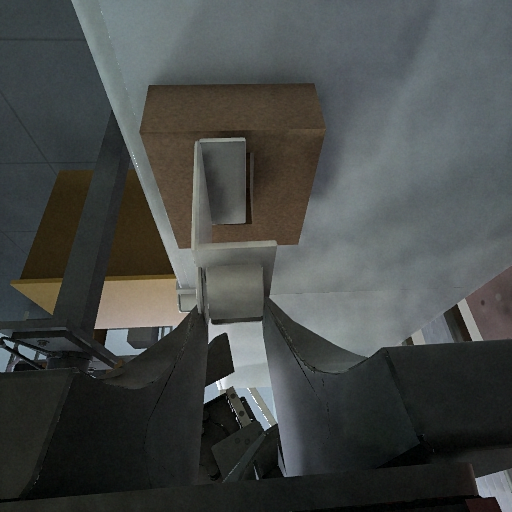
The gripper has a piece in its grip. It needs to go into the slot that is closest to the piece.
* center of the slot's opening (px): [232, 193]
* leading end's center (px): [223, 185]
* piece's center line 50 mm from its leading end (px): [226, 267]
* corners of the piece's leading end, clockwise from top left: [194, 137], [245, 136], [245, 219], [207, 221]
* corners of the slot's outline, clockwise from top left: [206, 153], [253, 152], [252, 224], [216, 225]
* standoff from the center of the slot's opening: 13 mm
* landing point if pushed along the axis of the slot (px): [223, 168]
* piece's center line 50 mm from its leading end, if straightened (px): [224, 267]
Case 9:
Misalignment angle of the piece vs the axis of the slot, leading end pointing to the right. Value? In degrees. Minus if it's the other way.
-1
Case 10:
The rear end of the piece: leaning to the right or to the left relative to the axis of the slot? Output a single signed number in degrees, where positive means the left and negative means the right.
-1
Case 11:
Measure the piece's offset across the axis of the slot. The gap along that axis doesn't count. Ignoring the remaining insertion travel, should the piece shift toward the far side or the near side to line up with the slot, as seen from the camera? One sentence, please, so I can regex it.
It should shift toward the far side.
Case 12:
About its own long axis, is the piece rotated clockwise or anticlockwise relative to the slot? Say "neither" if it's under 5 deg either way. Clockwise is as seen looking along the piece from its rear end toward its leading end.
neither
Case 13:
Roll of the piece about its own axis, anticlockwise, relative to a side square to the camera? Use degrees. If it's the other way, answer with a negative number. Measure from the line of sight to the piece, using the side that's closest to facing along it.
2
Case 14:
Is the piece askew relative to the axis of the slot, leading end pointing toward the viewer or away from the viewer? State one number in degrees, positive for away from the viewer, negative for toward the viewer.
0
